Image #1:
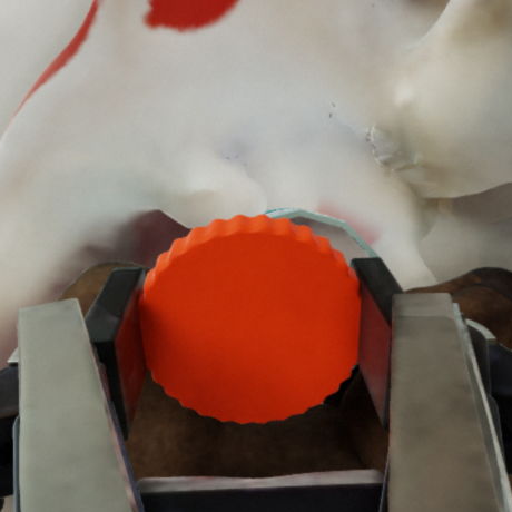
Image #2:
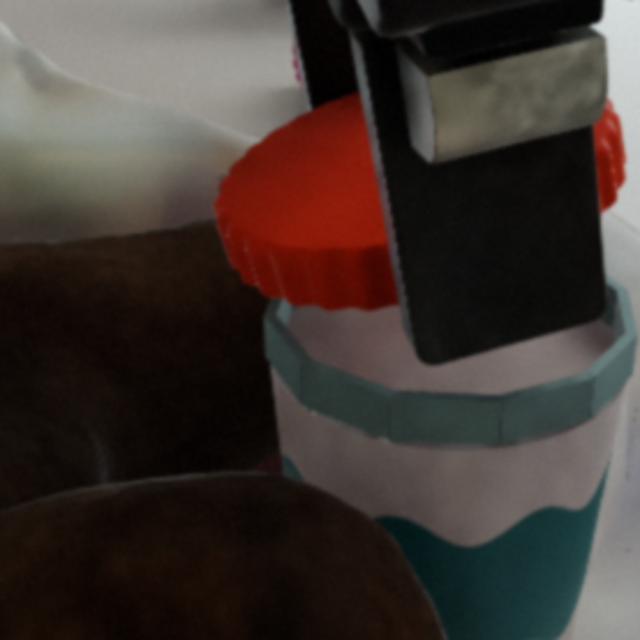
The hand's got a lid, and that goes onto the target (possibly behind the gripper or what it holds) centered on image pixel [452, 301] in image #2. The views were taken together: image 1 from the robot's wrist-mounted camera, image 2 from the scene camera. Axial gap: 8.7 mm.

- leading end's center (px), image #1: (251, 317)
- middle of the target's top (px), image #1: (297, 303)
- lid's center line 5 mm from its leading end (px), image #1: (251, 328)
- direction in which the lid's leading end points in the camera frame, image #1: [-0.02, -0.45, 0.89]
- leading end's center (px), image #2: (426, 200)
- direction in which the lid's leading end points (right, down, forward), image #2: [0.20, 0.85, 0.49]
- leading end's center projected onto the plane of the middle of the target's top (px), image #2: (424, 261)
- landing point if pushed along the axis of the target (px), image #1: (250, 307)

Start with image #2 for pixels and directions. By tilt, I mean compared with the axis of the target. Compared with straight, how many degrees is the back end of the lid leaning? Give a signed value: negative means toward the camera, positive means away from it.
-4°

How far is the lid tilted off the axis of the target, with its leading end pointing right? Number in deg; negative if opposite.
+15

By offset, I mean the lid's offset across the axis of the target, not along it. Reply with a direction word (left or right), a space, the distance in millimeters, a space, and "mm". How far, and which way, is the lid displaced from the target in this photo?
left 3.8 mm

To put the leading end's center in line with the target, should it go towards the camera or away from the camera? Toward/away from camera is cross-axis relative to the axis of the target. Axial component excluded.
towards
